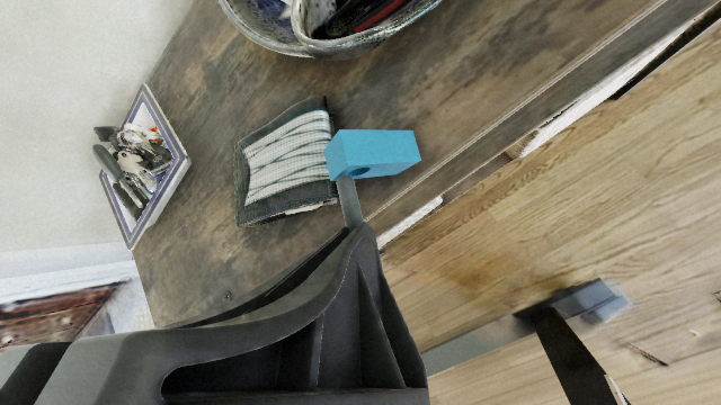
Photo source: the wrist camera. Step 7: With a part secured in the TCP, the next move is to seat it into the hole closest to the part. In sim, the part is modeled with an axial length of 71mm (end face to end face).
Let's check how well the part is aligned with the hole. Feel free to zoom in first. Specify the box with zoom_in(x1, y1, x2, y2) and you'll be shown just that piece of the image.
zoom_in(280, 130, 400, 250)
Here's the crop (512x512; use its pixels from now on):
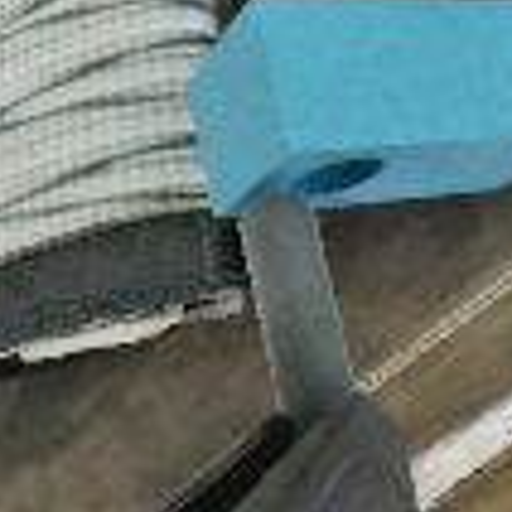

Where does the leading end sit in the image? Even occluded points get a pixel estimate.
(272, 203)

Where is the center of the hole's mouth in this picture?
(333, 178)

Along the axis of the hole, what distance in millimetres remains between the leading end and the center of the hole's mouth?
3 mm

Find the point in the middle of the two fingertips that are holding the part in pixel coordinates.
(333, 420)

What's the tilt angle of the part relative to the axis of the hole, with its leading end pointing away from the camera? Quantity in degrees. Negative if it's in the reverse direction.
0

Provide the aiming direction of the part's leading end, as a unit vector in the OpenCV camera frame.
[-0.23, -0.96, 0.14]

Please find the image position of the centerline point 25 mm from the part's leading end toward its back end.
(312, 374)

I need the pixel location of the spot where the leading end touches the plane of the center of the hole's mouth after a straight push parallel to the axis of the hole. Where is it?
(268, 186)

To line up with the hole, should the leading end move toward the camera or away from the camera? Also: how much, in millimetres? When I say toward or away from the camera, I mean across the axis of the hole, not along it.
Unclear from this view: probably between 5 mm toward and 7 mm away. A closer look or another angle would help.
